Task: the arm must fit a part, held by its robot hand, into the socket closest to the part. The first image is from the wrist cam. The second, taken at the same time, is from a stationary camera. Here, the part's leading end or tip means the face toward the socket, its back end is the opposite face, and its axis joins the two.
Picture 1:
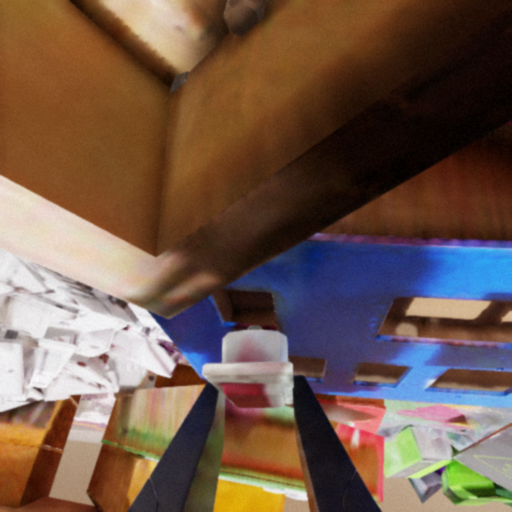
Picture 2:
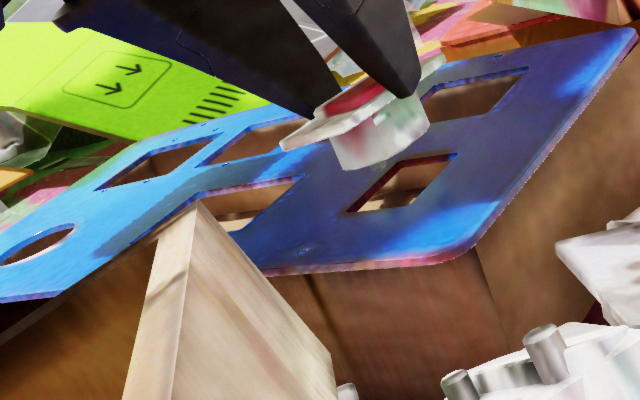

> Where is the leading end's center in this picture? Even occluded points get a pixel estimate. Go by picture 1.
(256, 333)
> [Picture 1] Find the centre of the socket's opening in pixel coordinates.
(245, 311)
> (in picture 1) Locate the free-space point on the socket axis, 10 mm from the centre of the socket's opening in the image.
(241, 340)
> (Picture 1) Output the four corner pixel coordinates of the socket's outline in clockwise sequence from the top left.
(206, 288), (272, 292), (277, 330), (223, 326)
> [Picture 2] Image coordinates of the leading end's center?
(392, 158)
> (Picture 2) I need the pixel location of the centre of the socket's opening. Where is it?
(403, 182)
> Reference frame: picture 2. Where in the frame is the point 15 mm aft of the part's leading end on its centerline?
(370, 108)
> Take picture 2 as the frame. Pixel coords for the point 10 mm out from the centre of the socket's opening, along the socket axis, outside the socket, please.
(391, 148)
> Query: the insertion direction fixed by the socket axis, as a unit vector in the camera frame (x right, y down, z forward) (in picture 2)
[0.35, 0.89, 0.30]
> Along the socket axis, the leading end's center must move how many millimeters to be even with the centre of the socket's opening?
5.6 mm
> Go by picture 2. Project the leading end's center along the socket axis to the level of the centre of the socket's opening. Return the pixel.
(398, 176)
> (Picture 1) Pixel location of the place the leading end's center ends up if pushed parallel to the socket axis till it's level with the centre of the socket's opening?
(258, 317)
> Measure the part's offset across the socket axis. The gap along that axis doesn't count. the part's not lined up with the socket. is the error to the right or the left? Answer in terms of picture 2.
to the left
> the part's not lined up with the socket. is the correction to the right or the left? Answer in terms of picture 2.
to the right
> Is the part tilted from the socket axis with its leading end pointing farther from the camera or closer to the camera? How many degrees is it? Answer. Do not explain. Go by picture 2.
6 degrees closer
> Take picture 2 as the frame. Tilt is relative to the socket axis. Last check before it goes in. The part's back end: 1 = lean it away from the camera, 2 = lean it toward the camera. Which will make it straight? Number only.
2
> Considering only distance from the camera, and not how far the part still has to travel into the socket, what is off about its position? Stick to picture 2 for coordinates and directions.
It is too far from the camera
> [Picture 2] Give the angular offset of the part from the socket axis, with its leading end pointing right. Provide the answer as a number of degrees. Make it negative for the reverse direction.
4
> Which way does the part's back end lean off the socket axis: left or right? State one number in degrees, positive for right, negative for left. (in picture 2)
-4
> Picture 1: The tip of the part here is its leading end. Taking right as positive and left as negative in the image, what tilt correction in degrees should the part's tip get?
7°
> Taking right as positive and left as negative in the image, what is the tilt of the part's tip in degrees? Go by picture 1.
-7°
